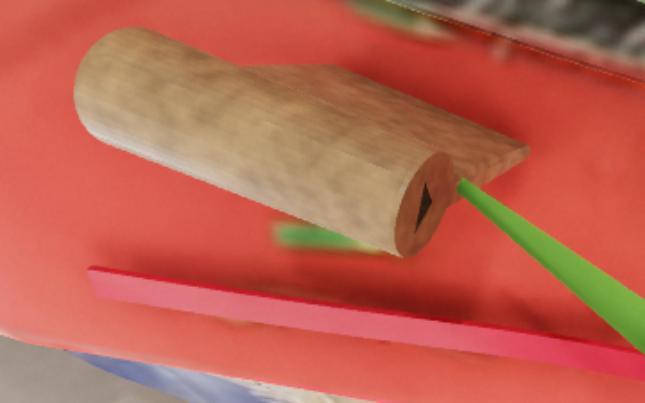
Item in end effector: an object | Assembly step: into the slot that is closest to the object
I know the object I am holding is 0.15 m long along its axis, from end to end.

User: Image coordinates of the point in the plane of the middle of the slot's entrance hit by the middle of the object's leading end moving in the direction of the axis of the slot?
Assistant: [433, 172]
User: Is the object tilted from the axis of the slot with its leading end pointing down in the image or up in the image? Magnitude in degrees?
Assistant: 15.3° up
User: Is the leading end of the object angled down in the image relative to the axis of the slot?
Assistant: No
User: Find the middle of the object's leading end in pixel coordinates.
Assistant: [460, 183]
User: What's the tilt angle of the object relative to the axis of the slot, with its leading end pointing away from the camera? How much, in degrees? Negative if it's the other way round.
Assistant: 7.3
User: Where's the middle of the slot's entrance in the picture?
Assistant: [426, 205]
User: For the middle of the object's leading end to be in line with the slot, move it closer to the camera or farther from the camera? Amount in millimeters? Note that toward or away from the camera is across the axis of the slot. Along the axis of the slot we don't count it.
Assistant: 1 mm farther
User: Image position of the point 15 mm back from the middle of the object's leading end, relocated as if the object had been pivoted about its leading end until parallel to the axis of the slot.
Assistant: [569, 228]
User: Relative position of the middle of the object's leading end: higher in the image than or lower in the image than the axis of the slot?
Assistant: Higher
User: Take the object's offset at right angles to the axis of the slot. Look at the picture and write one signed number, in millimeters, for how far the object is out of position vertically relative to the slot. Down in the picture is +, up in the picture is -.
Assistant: -4 mm
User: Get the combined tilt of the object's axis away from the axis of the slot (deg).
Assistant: 16.9
